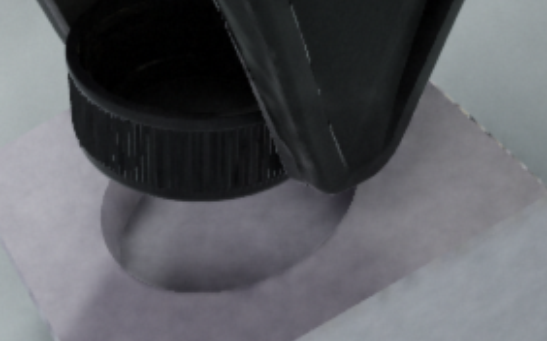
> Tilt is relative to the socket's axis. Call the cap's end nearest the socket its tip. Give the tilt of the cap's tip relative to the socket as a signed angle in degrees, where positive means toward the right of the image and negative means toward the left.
-18°
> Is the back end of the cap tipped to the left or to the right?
right
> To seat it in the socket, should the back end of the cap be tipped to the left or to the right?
left
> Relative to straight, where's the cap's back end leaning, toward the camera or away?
It's leaning away from the camera.
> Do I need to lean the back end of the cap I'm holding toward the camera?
Yes.
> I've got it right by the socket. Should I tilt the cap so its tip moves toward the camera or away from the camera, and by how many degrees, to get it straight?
Tip away from the camera, 4°
